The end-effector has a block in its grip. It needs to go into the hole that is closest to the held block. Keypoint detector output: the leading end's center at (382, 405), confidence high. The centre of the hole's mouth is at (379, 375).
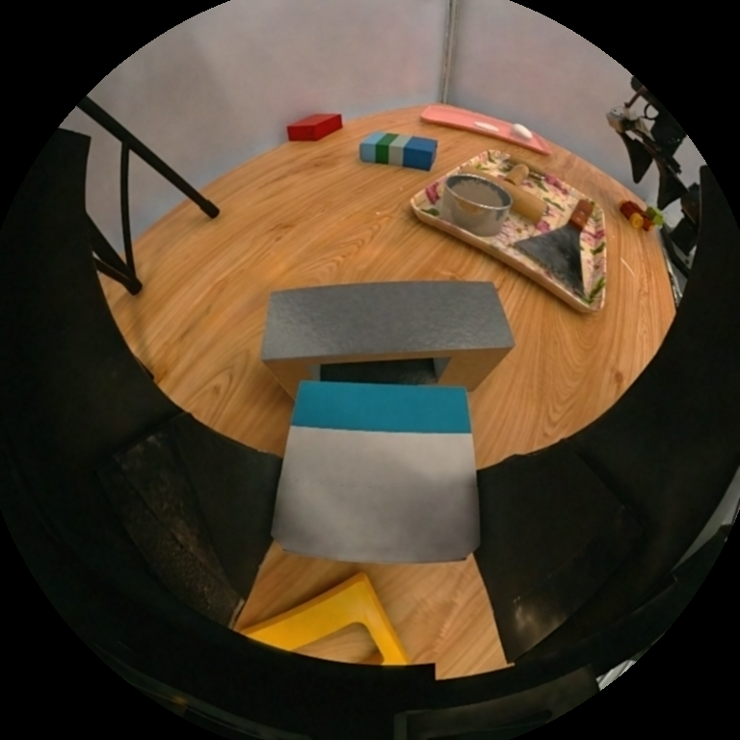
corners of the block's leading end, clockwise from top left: (300, 380), (466, 387), (447, 422), (315, 417)
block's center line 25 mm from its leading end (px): (379, 462)
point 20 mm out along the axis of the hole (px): (382, 414)
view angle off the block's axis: 61 deg
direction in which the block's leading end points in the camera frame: [0.06, -0.81, 0.59]
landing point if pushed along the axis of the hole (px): (379, 363)
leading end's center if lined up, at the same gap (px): (382, 413)
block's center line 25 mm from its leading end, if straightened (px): (386, 464)
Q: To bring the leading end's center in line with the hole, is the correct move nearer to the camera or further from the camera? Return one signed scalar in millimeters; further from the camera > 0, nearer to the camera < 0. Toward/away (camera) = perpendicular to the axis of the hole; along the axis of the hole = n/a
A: +13.5
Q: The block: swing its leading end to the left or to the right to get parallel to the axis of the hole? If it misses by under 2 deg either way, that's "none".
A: left
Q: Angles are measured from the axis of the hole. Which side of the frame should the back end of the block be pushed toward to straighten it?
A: Right
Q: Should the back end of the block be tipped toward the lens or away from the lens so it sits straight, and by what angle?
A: Away from the lens, 12°
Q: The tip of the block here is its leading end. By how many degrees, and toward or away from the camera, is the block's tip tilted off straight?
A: 12 degrees, away from the camera.
